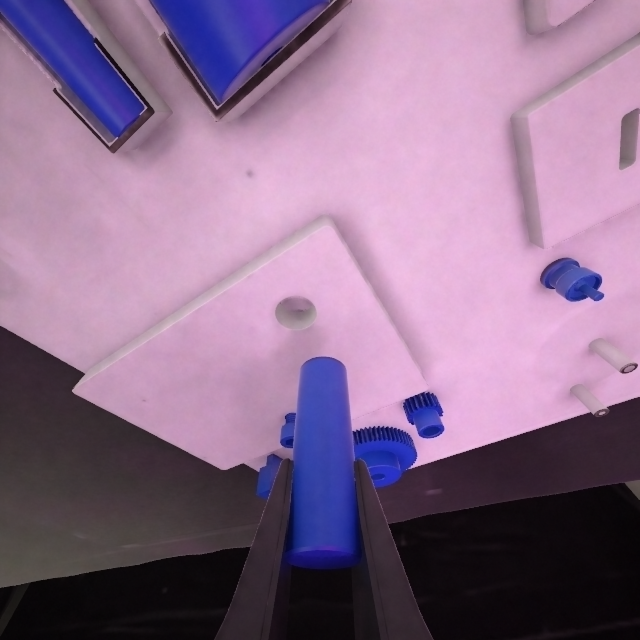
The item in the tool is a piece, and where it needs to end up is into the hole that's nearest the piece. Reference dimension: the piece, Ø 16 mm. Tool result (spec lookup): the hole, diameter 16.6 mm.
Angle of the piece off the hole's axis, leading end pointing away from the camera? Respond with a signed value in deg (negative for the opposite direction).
-1
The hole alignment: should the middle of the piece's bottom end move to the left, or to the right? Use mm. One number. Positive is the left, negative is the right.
9.7
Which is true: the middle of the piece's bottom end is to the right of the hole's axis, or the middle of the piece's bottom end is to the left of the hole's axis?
Right
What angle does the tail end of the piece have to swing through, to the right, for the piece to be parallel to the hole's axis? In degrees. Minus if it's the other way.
3
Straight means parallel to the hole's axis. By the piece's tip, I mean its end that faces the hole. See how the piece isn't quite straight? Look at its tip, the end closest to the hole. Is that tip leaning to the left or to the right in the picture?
Right
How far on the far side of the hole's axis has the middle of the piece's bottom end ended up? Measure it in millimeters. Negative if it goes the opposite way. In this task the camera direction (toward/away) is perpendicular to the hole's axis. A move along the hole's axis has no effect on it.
4.0
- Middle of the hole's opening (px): [296, 314]
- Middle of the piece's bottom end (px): [323, 371]
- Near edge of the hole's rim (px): [295, 296]
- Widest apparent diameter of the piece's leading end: 47 px
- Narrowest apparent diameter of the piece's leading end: 32 px
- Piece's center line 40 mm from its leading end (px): [323, 508]
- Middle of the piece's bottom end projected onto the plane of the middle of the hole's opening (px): [319, 321]
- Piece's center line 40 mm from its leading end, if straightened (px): [333, 506]
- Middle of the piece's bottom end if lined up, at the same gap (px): [294, 364]
